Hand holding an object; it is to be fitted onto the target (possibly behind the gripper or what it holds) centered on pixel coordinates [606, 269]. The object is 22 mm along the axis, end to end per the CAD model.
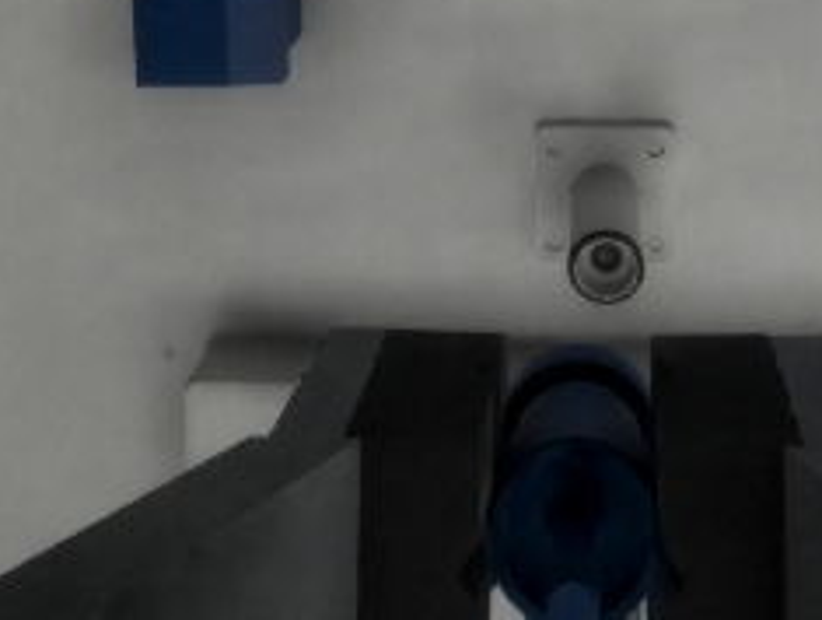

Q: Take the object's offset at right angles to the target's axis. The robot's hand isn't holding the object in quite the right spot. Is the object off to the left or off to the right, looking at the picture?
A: It's off to the left.
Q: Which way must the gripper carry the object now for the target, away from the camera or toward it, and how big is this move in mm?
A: Toward the camera, 4 mm.
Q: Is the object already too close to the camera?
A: No
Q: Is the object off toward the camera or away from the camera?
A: away from the camera
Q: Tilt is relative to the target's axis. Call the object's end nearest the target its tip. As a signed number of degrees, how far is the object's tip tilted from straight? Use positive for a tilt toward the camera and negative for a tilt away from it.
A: -13°
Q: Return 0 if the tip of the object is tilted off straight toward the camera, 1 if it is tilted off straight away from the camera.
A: 1
